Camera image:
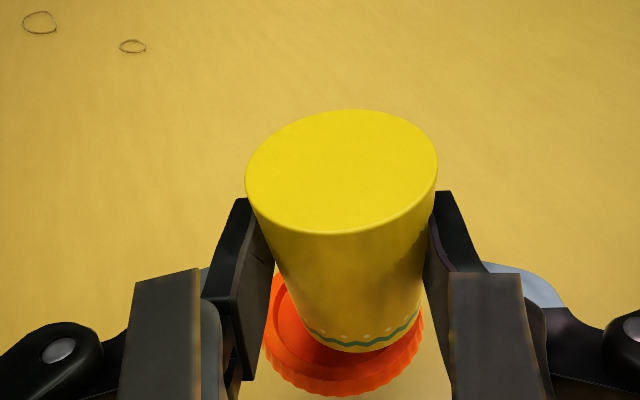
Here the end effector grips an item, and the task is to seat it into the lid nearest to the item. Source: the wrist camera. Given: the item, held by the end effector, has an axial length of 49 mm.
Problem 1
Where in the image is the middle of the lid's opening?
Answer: x=338, y=305

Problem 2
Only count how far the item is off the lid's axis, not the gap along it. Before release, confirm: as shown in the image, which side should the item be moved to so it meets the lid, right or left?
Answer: Left

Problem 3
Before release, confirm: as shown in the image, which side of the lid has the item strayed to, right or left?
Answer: Right

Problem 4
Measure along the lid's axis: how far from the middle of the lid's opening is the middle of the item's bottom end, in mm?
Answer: 8 mm

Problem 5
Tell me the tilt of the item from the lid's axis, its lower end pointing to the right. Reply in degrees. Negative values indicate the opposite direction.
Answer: +2

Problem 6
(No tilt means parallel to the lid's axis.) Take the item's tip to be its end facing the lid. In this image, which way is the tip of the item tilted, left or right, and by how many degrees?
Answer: Right, 2 degrees

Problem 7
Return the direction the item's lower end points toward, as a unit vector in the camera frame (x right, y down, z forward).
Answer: [0.14, 0.73, 0.67]

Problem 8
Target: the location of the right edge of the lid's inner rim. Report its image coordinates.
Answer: x=404, y=297

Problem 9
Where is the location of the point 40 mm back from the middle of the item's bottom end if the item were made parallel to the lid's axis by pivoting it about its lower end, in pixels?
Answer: x=348, y=193

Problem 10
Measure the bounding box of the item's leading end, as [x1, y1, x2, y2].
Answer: [297, 251, 421, 353]

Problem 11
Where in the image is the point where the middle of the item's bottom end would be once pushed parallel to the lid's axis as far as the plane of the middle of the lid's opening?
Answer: x=359, y=313

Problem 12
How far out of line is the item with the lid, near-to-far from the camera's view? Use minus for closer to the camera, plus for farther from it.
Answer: -4 mm

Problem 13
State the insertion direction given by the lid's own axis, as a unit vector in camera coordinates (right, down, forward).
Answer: [0.11, 0.72, 0.68]

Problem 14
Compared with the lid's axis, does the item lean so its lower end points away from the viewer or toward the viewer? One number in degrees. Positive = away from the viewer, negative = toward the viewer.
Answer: -1

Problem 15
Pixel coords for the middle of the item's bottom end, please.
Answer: x=358, y=298

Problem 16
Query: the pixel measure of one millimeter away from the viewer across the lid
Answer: 2.8

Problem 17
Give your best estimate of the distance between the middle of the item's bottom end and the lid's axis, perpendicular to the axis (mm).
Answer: 7 mm
